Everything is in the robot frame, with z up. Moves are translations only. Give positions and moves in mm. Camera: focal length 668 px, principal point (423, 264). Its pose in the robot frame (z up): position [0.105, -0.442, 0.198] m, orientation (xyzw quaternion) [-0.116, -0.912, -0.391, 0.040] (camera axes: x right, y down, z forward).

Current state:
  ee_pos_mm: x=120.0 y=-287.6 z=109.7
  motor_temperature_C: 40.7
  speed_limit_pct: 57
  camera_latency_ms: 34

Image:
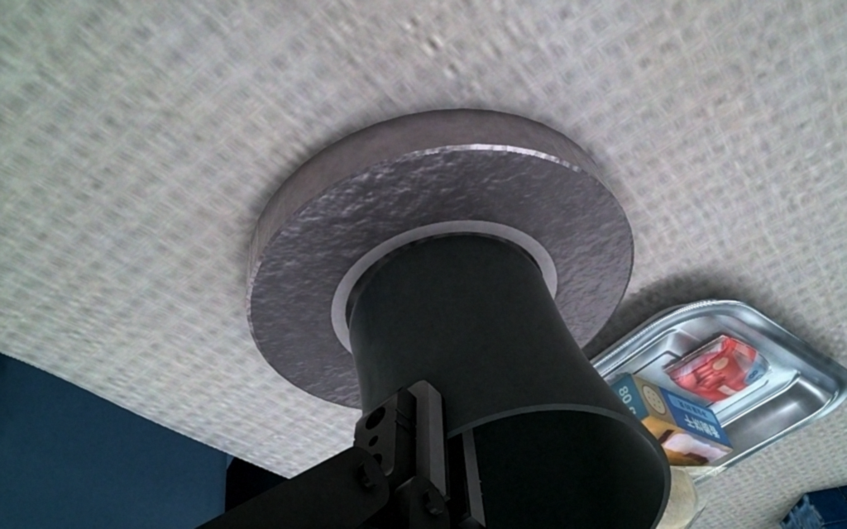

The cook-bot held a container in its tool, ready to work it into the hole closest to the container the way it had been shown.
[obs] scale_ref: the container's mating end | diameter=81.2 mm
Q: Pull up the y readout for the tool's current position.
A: -287.6
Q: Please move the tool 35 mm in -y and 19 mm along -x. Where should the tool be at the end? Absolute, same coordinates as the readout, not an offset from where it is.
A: x=101.0 y=-322.6 z=109.7
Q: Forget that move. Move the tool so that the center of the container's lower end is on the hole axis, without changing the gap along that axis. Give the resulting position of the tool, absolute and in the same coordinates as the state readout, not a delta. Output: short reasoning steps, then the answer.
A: Now at x=120.0 y=-287.6 z=109.7
Move by x=0.1 y=1.2 z=0.0
x: 120.0 + 0.1 = 120.1
y: -287.6 + 1.2 = -286.4
z: 109.7 + 0.0 = 109.7
So: x=120.1 y=-286.4 z=109.7
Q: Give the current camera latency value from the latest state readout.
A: 34 ms
